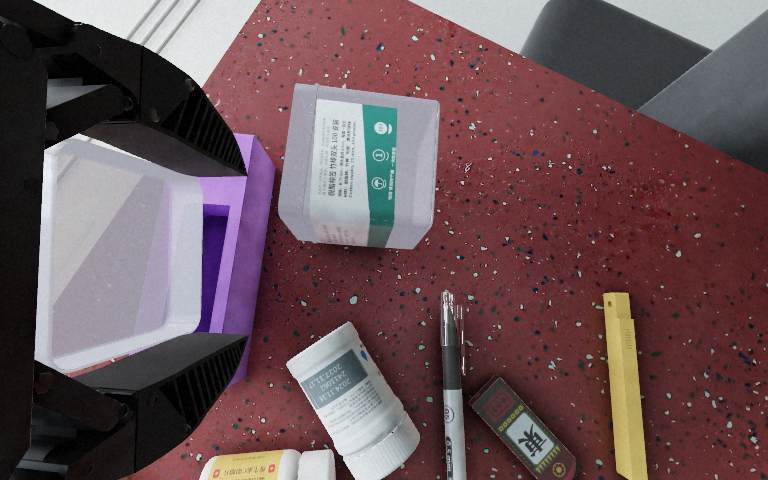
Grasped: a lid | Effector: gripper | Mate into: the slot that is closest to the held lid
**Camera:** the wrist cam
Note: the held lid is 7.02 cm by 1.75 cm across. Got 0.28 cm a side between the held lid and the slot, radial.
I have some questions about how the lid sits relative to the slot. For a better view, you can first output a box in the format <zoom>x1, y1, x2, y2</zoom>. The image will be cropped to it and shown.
<zoom>0, 80, 390, 470</zoom>
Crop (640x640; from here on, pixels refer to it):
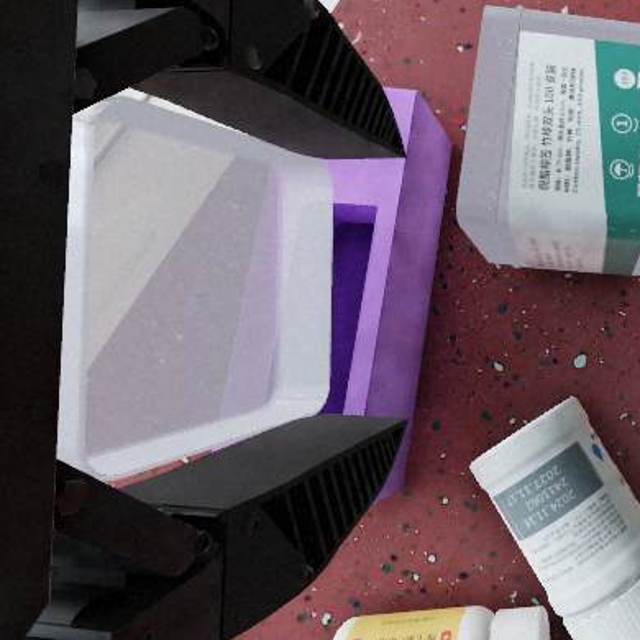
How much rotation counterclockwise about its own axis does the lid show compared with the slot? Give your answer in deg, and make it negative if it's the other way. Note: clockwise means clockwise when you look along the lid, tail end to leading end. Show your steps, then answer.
Across its leading end, its midline runs from (301, 397) to (306, 175)
Matched to the slot, that would run from (294, 397) to (314, 175)
So it's rolled about 4° counterclockwise
Final answer: 4
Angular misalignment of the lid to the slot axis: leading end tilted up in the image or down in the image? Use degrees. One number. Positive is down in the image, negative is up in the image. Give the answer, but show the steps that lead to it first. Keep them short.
Leading end at (304, 285)
50 mm back along its center line: (153, 286)
If it were straight, that would be at (192, 248)
The difference has a component of 46.9 px down in the image
At about 4.93 px/mm, that's 46.9 / 4.93 = 9.5 mm
Its tail end leans asin(9.5 / 50) = 11° that way, so its leading end points up in the image
Final answer: -11
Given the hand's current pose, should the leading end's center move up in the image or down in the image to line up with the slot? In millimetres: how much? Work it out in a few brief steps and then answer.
Leading end at (304, 285), slot at (318, 324)
Gap along the axis ≈ 11.9 mm
Pushed straight in, it lands at (322, 292)
Its miss has a component of 32.0 px up in the image
Scale that way ≈ 3.4 px/mm
Offset = 32.0 / 3.4 = 9.4 mm
Final answer: down, 9.4 mm
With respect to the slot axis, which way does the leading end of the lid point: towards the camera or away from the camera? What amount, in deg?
towards, 6°
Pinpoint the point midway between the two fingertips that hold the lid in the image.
(379, 286)
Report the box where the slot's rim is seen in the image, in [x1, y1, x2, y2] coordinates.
[255, 199, 377, 458]
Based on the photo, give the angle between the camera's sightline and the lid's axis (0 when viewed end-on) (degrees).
34°
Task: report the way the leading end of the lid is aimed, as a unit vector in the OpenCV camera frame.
[0.13, 0.04, 0.99]
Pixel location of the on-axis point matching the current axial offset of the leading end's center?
(300, 320)
